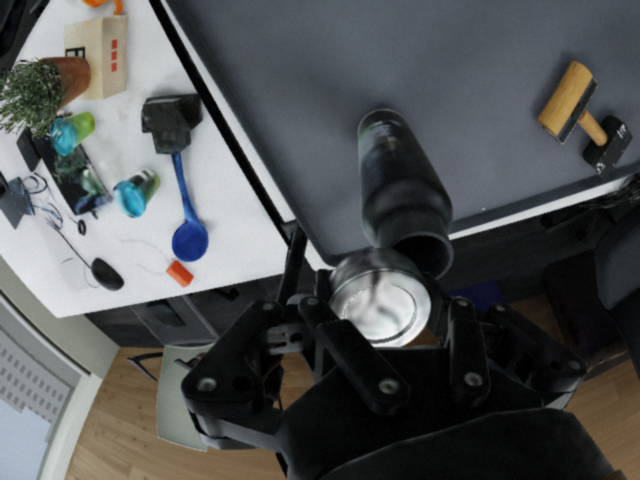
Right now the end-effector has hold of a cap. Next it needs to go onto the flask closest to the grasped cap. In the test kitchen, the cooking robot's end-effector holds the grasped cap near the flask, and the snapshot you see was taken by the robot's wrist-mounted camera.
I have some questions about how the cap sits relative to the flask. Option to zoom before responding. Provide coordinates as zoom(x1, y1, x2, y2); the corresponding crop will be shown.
zoom(230, 130, 490, 390)
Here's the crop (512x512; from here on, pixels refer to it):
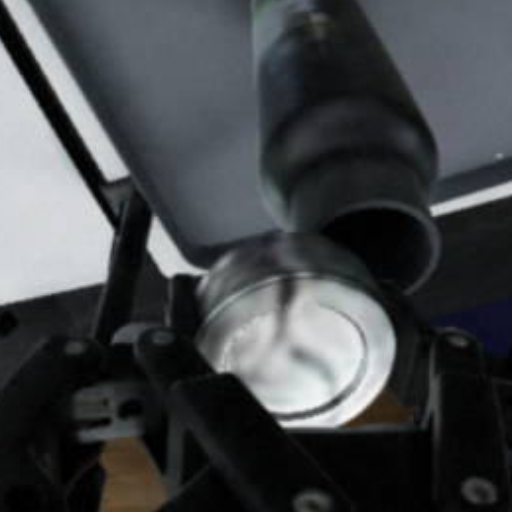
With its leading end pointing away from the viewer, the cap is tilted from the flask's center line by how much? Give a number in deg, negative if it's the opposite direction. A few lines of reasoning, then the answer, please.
Leading end at [285, 317]
20 mm back along its center line: [295, 359]
If it were straight, that would be at [287, 373]
The difference has a component of 11.0 px toward the viewer
At about 2.19 px/mm, that's 11.0 / 2.19 = 5.0 mm
Its back end leans asin(5.0 / 20) = 14° that way, so its leading end points away from the viewer
Answer: 14
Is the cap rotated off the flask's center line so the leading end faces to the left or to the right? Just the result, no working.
left
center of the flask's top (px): [369, 259]
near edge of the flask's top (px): [364, 200]
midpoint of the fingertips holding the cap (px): [280, 301]
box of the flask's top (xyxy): [296, 199, 440, 309]
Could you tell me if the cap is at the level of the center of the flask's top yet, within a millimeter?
no
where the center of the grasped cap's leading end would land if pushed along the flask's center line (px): [282, 264]
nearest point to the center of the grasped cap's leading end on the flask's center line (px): [380, 312]
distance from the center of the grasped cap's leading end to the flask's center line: 28.5 mm
